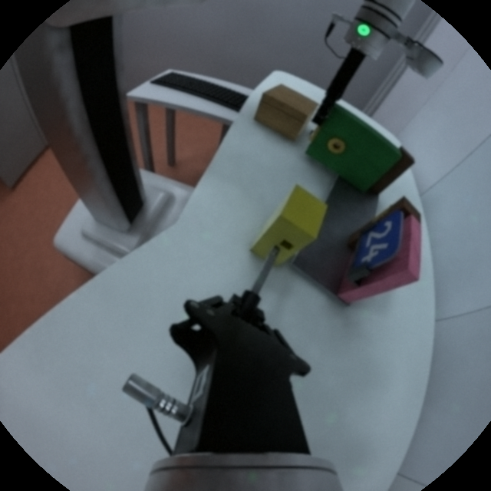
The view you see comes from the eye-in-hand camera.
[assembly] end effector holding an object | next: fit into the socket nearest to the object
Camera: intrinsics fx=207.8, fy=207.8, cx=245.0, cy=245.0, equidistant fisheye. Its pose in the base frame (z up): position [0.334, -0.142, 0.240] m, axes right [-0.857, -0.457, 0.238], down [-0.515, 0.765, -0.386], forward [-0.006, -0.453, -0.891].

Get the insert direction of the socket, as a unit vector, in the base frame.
[0.00, -1.00, 0.00]
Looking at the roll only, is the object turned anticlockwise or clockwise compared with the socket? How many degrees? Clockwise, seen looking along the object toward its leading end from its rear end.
Unclear from this view: probably between 32.0° clockwise and 25.0° anticlockwise. I'd look again from closer, or from another side.
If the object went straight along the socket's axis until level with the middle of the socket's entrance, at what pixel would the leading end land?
(279, 241)
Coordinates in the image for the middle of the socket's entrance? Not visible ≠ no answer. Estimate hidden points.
(286, 245)
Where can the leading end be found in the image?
(276, 246)
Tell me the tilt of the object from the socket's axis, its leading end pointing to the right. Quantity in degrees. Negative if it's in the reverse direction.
-0.4
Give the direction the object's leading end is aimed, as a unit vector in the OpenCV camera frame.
[0.45, -0.75, 0.48]
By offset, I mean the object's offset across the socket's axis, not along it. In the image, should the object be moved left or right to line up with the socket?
Right
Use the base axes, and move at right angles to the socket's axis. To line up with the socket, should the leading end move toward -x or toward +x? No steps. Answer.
-x
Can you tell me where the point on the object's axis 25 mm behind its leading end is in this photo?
(267, 266)
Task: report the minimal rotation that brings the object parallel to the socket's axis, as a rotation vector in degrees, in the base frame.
[-2, 0, 0]
